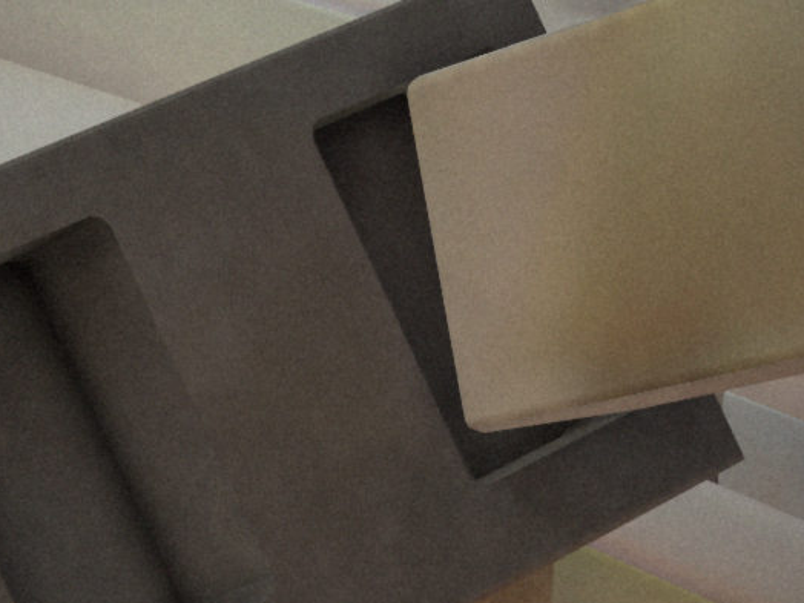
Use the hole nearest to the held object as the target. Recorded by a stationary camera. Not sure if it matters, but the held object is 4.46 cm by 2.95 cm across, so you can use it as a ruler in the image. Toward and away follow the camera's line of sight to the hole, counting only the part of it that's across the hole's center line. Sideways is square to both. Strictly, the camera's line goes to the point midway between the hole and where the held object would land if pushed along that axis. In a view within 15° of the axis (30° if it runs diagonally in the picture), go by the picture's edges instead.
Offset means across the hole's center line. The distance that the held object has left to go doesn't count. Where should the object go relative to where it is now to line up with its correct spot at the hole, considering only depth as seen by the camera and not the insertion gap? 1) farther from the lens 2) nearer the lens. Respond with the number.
2
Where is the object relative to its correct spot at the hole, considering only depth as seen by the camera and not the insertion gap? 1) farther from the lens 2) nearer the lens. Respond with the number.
1
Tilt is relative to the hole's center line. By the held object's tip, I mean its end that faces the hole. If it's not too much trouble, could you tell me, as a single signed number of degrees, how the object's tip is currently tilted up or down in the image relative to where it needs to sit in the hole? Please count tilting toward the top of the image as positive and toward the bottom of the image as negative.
+6°
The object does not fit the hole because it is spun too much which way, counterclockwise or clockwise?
clockwise
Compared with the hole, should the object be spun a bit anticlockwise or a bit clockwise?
anticlockwise
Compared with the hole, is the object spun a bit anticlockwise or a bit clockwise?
clockwise
